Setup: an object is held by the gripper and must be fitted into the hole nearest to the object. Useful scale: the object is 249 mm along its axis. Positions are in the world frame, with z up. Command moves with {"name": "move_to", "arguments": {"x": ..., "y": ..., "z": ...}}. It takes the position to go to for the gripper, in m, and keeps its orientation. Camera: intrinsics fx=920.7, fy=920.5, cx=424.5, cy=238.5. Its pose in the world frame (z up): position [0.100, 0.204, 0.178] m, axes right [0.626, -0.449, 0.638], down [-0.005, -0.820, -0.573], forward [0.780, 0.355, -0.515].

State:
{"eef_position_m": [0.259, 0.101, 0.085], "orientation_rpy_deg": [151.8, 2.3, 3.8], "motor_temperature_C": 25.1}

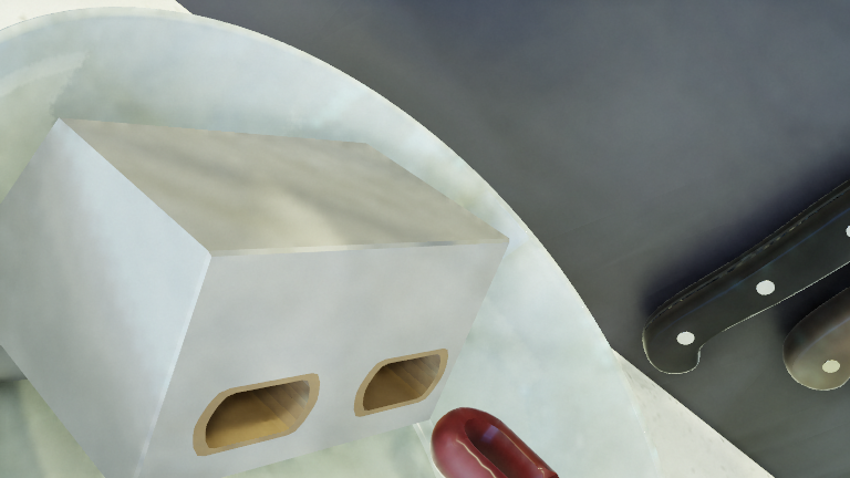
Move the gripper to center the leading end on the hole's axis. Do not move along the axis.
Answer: {"name": "move_to", "arguments": {"x": 0.259, "y": 0.101, "z": 0.085}}
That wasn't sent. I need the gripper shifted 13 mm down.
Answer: {"name": "move_to", "arguments": {"x": 0.259, "y": 0.101, "z": 0.072}}
